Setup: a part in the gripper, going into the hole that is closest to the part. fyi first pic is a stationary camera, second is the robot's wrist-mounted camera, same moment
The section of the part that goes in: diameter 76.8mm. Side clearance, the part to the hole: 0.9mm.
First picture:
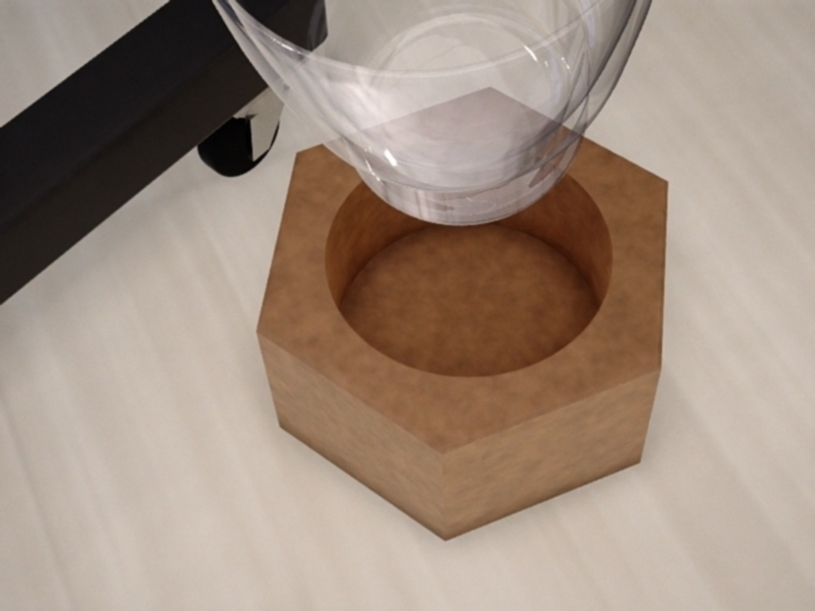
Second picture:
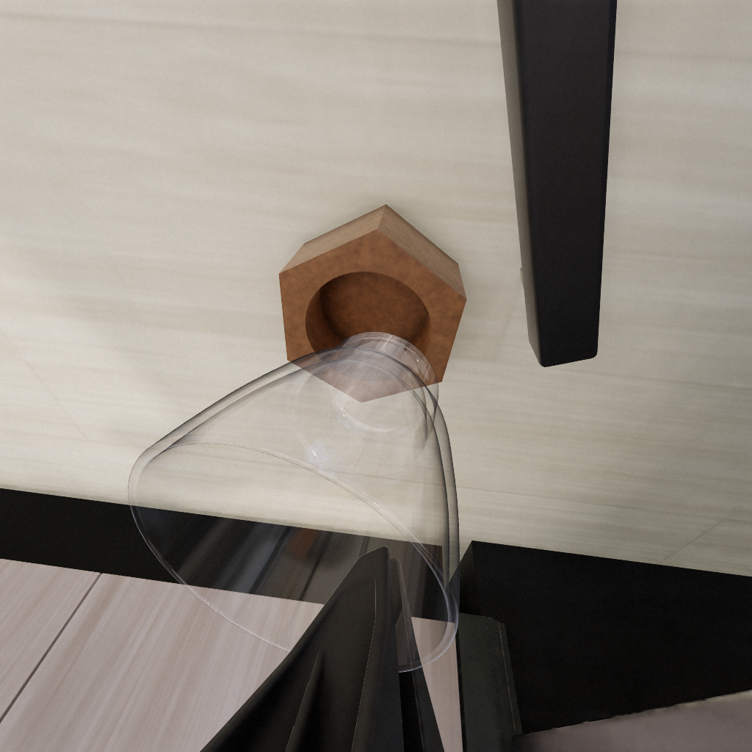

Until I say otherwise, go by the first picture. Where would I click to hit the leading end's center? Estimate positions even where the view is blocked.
x=464, y=115
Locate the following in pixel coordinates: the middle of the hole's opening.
x=468, y=252
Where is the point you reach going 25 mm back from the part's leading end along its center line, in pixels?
x=456, y=66
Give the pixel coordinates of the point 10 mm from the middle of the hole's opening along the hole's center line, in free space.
x=468, y=231
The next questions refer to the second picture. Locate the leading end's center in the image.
x=380, y=385
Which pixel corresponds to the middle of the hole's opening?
x=367, y=333
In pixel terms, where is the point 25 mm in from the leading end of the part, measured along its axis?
x=366, y=411
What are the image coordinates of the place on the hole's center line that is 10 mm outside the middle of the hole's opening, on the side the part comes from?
x=365, y=342
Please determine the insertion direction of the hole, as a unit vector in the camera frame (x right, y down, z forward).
[0.10, -0.63, 0.77]
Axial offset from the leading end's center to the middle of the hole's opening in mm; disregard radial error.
41.4 mm
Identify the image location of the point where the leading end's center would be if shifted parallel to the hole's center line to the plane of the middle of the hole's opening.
x=386, y=342
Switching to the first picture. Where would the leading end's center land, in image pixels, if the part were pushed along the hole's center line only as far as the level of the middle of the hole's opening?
x=465, y=214
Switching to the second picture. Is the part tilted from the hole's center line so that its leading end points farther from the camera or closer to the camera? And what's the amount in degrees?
8.6° farther
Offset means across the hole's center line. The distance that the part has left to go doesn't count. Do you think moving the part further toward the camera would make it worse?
No
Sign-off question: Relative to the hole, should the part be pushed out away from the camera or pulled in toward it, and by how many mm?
In toward the camera, 3.9 mm
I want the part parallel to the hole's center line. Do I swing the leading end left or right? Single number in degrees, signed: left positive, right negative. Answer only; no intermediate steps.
11.3
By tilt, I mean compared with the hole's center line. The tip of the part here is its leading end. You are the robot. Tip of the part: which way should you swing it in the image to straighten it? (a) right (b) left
b
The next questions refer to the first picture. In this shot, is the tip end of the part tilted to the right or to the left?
It's tilted to the right.
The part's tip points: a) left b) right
b
